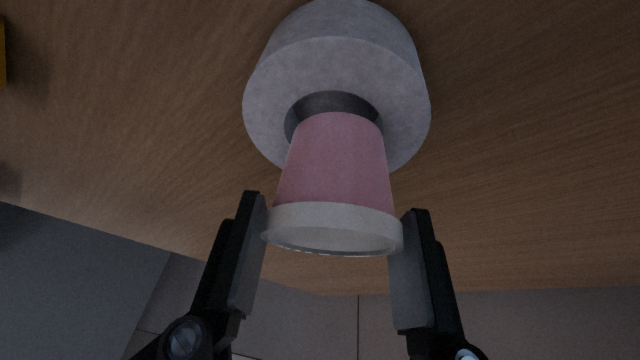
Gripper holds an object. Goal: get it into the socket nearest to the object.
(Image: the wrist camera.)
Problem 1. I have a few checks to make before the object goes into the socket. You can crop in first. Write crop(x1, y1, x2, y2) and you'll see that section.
crop(180, 20, 450, 290)
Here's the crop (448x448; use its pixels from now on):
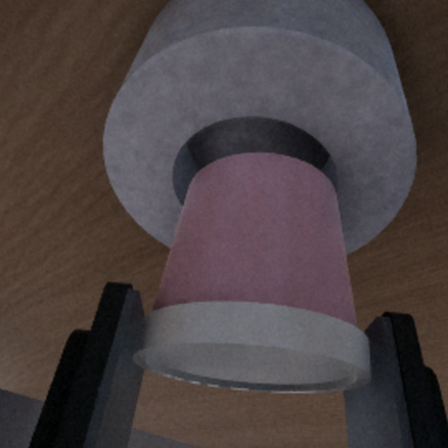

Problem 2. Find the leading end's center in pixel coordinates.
x=260, y=204

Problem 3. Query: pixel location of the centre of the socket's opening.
x=253, y=189

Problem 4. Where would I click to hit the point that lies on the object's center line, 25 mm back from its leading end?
x=255, y=280

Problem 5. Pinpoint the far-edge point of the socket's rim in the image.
x=249, y=241

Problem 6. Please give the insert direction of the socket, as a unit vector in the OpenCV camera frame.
[0.11, -0.81, 0.57]

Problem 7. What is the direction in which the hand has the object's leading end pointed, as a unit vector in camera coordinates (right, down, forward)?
[0.09, -0.90, 0.44]

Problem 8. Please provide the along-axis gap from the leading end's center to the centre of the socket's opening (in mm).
4.8

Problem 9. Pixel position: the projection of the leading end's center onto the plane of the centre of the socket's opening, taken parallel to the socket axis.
x=261, y=192

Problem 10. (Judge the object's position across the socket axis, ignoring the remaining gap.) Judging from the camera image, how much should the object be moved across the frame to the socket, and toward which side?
2.7 mm toward the left

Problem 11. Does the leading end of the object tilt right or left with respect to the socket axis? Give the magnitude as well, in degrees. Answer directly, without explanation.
1 degree left

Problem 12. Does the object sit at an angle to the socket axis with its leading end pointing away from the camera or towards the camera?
towards

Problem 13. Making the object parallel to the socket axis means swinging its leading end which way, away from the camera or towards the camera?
away
